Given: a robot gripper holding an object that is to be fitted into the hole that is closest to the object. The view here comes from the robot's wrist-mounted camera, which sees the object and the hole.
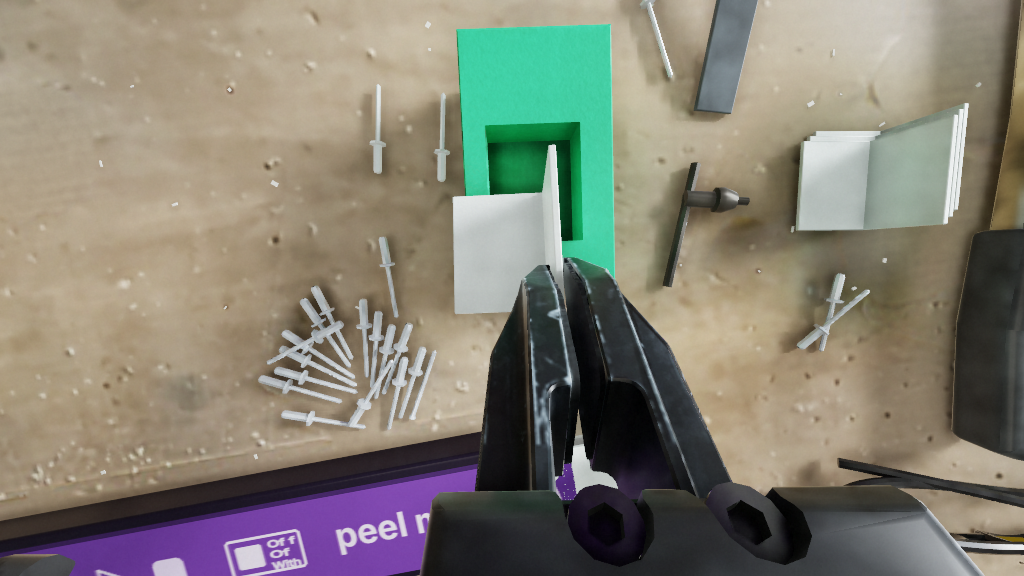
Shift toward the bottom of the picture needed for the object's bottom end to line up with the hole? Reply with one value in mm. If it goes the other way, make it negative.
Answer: -25.5
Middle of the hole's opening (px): (534, 183)
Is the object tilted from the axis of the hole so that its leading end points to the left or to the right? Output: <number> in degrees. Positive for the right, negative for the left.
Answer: 3
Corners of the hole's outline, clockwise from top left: (484, 125), (580, 121), (583, 240), (490, 244)
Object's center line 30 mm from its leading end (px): (495, 227)
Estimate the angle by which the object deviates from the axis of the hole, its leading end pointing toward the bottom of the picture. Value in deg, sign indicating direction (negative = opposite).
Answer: 13
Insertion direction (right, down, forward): [-0.02, -0.09, 1.00]
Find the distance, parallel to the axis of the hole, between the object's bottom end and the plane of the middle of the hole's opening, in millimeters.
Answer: Hard to tell from nearly end-on: roughly 1 to 16 mm. A side view would settle it.
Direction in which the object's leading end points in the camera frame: [0.03, 0.13, 0.99]
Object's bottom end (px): (502, 253)
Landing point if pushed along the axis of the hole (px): (502, 253)
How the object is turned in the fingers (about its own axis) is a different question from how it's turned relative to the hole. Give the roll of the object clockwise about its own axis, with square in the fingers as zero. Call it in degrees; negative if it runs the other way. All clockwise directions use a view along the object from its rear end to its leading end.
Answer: -1
